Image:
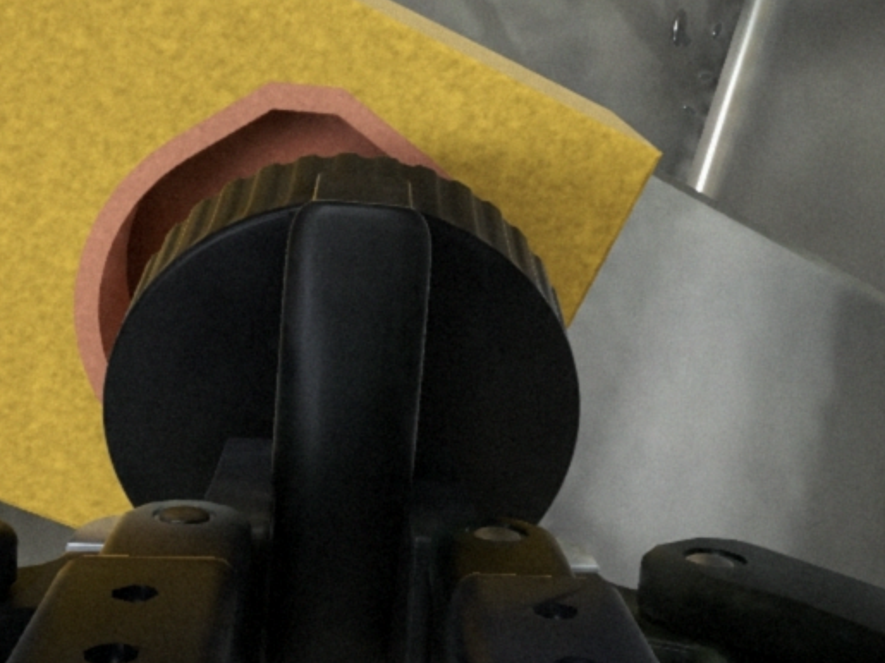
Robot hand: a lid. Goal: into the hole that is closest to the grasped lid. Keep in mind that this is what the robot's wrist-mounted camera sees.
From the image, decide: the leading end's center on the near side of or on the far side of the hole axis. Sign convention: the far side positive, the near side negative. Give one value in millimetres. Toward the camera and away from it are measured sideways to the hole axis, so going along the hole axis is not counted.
-5
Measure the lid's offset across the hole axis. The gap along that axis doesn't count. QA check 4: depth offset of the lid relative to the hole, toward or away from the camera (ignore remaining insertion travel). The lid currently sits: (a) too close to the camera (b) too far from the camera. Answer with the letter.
a
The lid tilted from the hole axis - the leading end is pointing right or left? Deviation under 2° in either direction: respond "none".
none
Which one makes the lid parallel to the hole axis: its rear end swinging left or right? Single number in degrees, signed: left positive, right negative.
-1
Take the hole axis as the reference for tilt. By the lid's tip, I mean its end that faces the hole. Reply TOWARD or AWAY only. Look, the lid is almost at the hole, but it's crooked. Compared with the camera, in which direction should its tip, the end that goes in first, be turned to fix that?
AWAY
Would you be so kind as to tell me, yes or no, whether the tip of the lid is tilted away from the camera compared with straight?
No
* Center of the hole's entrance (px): [293, 318]
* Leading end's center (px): [349, 359]
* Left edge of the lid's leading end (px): [126, 343]
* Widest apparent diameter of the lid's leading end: 437 px
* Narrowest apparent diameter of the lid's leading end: 386 px
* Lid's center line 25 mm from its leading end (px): [345, 440]
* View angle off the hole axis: 19°
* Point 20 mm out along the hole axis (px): [287, 357]
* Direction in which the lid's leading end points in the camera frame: [-0.08, -0.41, 0.91]
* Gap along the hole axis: 32 mm
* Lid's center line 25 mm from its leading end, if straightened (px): [349, 424]
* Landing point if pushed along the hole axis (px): [350, 297]
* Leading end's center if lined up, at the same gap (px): [283, 384]
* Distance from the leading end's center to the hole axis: 11 mm
